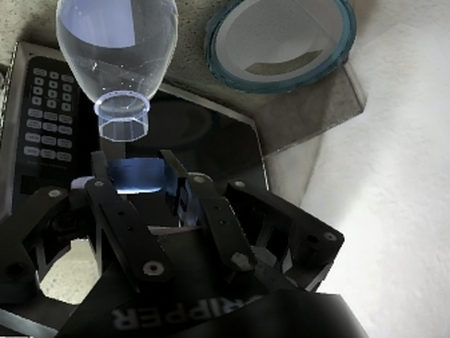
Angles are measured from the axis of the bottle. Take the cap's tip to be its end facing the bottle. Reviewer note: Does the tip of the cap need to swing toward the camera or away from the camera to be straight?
The tip needs to swing 15° away from the camera.
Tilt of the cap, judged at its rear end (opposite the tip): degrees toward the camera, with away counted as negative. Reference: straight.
-15°
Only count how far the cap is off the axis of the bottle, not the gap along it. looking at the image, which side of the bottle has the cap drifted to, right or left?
right
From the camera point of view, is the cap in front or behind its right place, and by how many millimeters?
Behind, 11.5 mm
